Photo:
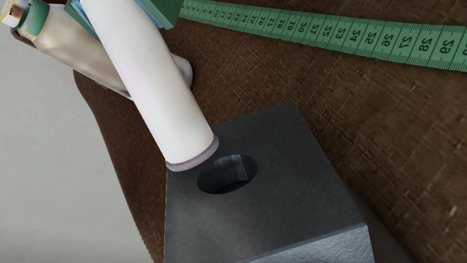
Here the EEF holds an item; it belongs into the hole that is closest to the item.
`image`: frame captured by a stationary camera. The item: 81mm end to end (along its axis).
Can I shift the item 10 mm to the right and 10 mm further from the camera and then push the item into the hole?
No. That move goes the wrong way. Tilt the item's back end 7° to the right and 5° nearer to the camera, pivoting on its leading end. Move the item 10 mm to the right and 10 mm nearer to the camera. Then guide it straight in.

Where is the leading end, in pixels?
[193, 154]

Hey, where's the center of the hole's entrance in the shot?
[227, 173]

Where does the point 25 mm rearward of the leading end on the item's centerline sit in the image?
[163, 100]

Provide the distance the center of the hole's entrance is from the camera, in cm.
18.1 cm

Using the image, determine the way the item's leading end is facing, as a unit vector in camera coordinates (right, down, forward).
[0.42, 0.83, 0.37]

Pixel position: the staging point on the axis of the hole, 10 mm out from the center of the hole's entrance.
[219, 151]

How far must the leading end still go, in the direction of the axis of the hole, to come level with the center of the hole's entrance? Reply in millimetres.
8 mm

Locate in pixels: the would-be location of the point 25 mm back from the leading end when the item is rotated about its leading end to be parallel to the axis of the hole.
[172, 98]

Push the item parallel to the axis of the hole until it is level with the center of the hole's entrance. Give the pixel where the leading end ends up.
[199, 170]
